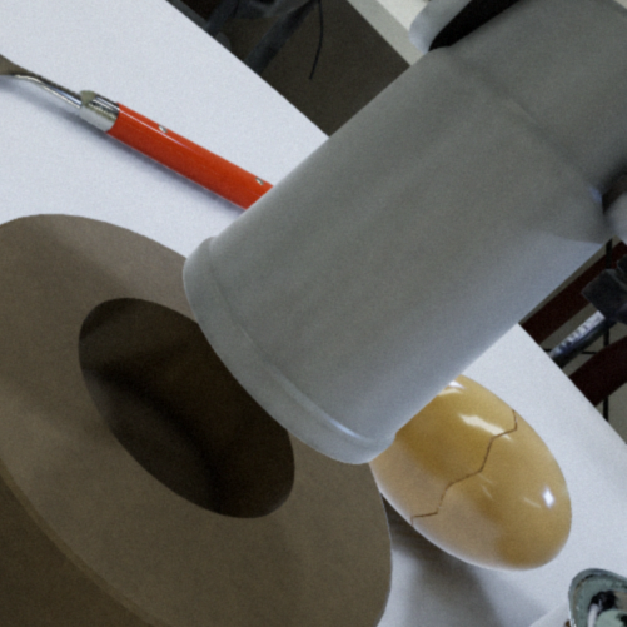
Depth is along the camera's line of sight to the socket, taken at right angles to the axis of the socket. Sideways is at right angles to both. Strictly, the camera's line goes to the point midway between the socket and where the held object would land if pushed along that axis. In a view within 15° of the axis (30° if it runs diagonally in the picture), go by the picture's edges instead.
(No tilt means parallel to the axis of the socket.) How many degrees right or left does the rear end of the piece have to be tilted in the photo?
3° left.
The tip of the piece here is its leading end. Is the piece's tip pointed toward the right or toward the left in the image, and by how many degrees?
Toward the left, 3°
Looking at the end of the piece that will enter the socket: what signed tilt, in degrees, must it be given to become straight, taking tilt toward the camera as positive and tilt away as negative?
-7°
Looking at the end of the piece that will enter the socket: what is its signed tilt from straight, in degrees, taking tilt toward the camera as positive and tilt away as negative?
7°
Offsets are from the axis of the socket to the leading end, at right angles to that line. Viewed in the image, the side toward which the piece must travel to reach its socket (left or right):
Left
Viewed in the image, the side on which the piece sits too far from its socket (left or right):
Right
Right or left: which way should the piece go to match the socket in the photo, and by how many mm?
Left, 5.3 mm
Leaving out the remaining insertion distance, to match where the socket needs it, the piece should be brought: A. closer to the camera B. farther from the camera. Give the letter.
B
